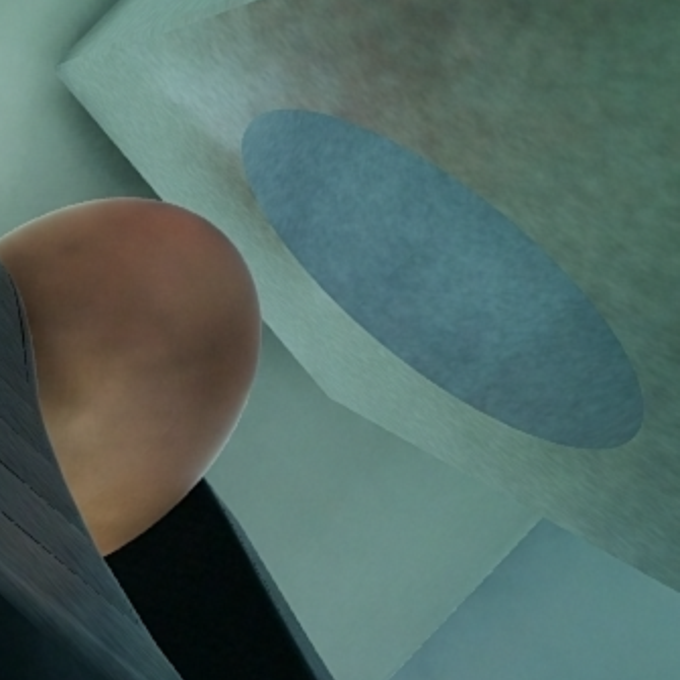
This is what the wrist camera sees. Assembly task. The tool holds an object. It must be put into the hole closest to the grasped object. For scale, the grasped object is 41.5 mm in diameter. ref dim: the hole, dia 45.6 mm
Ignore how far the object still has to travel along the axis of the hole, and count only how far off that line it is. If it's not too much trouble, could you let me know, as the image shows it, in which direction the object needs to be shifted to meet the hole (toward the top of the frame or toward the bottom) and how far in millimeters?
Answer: Toward the bottom of the frame, 18 mm
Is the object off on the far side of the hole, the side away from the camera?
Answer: Yes
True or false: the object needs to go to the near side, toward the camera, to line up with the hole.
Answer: True
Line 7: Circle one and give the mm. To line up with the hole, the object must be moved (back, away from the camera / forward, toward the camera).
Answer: Forward, toward the camera, 20 mm
